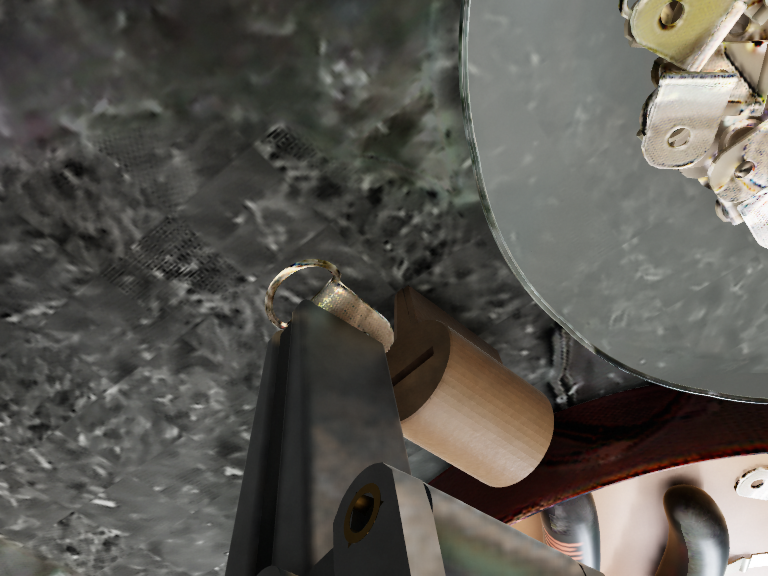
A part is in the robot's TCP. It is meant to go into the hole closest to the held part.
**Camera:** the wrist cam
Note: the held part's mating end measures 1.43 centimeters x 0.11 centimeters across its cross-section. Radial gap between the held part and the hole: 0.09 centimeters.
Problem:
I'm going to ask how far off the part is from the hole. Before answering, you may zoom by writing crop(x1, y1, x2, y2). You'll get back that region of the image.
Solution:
crop(230, 220, 460, 450)
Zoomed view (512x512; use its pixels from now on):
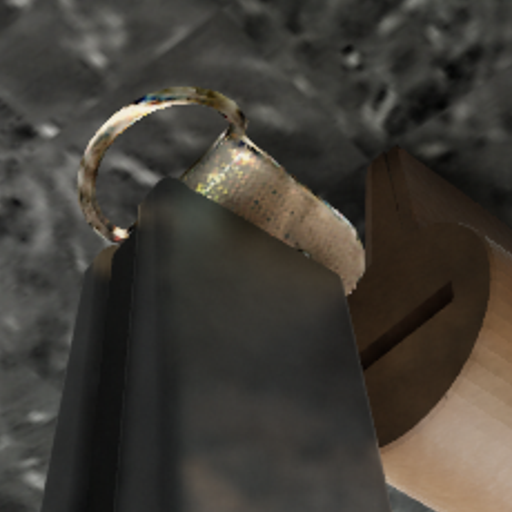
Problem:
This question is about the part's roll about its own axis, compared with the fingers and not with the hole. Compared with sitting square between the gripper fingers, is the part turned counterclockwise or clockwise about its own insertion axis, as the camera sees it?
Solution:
Counterclockwise
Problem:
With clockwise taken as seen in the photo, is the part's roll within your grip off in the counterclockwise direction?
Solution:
Yes
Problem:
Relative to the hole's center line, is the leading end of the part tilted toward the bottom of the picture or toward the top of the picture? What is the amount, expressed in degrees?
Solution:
Down, 5 degrees
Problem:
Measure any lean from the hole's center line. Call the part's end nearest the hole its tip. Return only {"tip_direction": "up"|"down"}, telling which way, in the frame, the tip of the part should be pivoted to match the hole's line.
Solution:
{"tip_direction": "up"}
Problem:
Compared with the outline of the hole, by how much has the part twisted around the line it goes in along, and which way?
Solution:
Anticlockwise, 12°.
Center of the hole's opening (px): x=396, y=334
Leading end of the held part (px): x=337, y=303
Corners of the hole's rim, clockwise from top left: x=342, y=366, x=451, y=280, x=454, y=299, x=344, y=386
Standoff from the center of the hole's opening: 7.8 mm
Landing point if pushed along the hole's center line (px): x=394, y=339
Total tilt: 5 degrees
